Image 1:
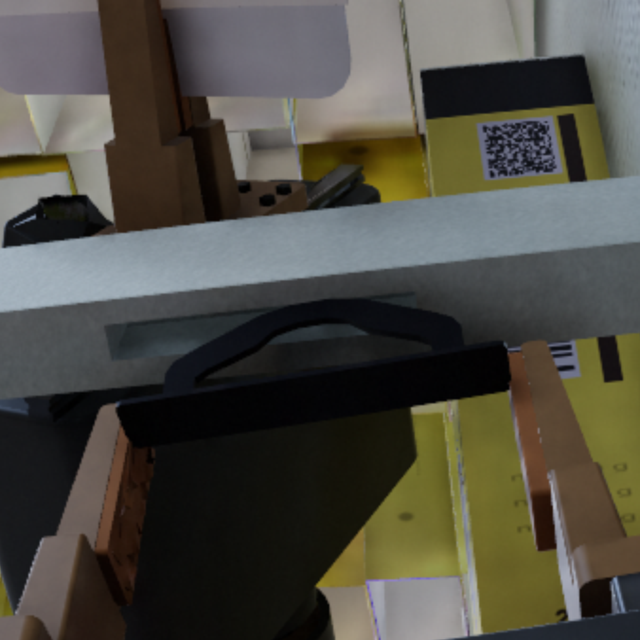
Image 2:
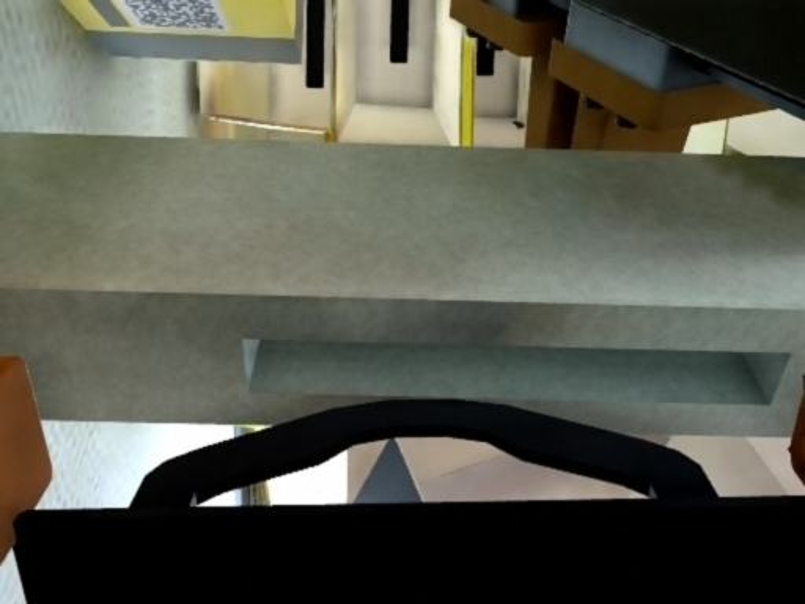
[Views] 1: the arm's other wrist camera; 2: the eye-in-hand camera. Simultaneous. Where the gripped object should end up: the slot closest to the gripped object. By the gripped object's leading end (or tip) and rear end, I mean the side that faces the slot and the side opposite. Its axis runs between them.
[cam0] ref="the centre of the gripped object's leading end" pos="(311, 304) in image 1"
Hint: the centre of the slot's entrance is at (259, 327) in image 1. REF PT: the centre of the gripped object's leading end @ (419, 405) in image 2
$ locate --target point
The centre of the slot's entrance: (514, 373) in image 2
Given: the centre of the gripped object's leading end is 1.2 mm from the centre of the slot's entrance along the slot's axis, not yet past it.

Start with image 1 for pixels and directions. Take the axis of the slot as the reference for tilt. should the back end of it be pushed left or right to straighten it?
left
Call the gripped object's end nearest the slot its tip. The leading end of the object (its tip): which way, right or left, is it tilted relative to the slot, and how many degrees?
Left, 4°
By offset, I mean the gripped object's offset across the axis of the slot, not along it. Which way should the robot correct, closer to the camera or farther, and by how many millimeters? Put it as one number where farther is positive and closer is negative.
+6 mm
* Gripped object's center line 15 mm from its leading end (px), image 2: (422, 490)
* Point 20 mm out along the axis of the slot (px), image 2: (542, 529)
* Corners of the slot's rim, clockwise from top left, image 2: (242, 338), (791, 353), (770, 405), (247, 392)
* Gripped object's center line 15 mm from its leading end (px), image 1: (312, 359)
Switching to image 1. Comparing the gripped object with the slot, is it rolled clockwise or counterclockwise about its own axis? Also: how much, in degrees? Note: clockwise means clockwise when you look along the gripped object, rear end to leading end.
3° counterclockwise
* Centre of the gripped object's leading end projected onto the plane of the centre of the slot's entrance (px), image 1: (311, 301)
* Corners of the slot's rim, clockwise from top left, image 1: (103, 325), (415, 291), (419, 328), (111, 361)
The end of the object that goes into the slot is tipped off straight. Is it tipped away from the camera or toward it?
toward
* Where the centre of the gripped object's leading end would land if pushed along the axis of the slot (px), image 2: (419, 397)
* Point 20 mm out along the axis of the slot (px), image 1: (250, 379)
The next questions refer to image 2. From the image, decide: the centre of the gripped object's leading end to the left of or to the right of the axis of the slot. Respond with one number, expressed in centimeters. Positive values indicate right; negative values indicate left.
-1.0
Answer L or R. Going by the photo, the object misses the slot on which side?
L
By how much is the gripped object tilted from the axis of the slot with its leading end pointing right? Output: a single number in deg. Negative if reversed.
-1
